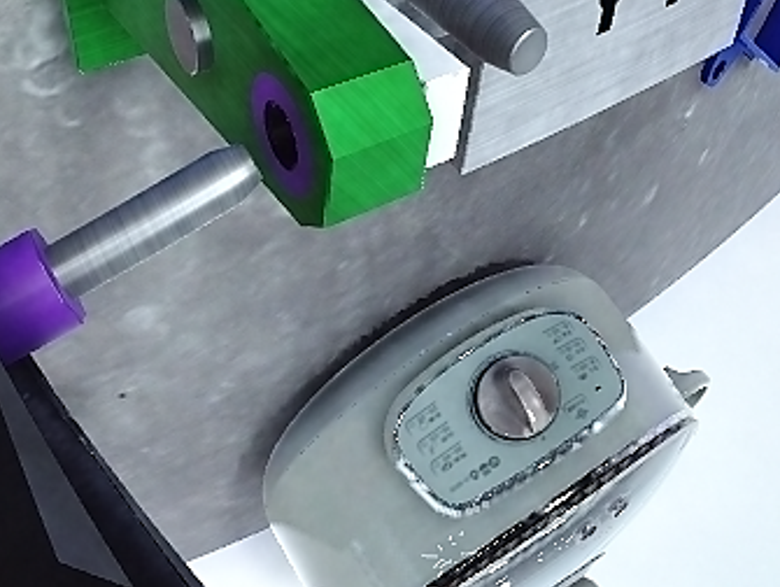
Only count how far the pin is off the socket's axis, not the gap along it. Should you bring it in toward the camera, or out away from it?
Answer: Out away from it

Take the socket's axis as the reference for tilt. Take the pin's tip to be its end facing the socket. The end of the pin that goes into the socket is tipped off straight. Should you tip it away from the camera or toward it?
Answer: away

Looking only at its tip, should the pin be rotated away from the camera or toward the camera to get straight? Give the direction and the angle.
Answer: Away from the camera, 8°

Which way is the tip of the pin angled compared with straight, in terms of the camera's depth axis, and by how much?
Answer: Toward the camera, 8°

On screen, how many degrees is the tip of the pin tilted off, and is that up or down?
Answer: 12°, up

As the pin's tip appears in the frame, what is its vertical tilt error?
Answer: Tip tilted up

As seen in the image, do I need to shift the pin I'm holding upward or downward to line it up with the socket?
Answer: upward
